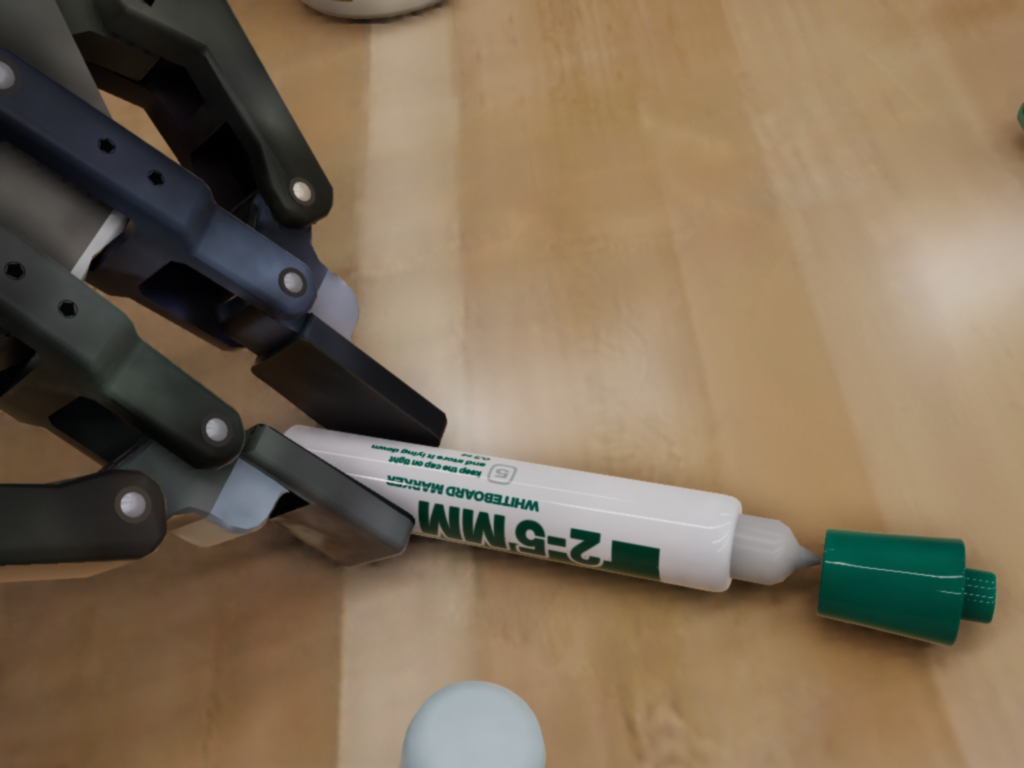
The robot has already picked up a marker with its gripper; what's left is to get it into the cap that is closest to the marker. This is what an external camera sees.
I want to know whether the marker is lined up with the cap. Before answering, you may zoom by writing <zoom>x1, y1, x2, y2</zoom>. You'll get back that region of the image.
<zoom>590, 450, 870, 730</zoom>
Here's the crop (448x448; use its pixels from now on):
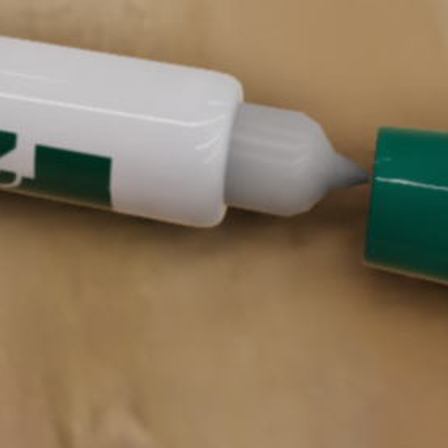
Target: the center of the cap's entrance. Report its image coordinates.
(370,194)
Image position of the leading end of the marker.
(369,177)
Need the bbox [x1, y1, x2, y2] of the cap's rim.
[363, 131, 377, 257]
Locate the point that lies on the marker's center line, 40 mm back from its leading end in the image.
(17,115)
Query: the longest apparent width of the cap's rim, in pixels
127 px
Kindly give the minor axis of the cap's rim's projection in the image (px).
1 px
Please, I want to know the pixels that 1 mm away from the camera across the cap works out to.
0.0
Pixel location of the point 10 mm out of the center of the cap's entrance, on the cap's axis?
(276,179)
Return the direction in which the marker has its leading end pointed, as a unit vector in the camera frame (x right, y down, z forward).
[0.94, 0.13, -0.31]
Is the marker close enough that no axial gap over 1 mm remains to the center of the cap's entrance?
Yes
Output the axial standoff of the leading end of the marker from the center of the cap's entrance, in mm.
0.3 mm
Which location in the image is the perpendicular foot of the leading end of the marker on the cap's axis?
(367,193)
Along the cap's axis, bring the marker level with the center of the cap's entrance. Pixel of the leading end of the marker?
(372,178)
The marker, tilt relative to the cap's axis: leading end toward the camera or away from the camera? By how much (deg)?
0 degrees
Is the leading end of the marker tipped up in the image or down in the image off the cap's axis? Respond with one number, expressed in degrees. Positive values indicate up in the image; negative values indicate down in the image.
-1
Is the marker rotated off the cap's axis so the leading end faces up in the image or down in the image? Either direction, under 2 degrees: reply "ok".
ok
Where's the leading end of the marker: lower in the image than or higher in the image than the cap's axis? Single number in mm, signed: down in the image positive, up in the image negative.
-1.7
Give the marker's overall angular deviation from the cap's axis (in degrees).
1 degree
